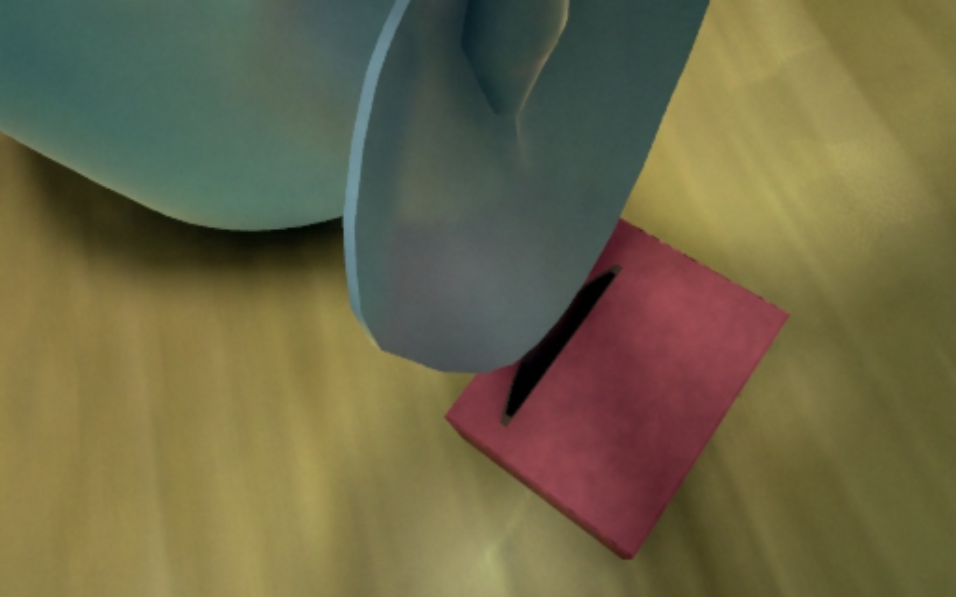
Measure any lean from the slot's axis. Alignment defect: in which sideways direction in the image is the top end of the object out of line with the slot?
Left
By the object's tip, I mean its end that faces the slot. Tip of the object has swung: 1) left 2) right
2
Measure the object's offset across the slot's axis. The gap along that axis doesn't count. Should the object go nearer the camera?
Yes
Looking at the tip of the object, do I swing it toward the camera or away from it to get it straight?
Away
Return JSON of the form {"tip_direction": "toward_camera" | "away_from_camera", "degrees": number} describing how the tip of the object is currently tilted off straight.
{"tip_direction": "toward_camera", "degrees": 4}
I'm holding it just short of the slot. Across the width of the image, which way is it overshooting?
To the right.
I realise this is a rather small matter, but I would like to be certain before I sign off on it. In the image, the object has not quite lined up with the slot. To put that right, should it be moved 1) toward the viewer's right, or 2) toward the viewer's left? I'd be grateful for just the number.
2
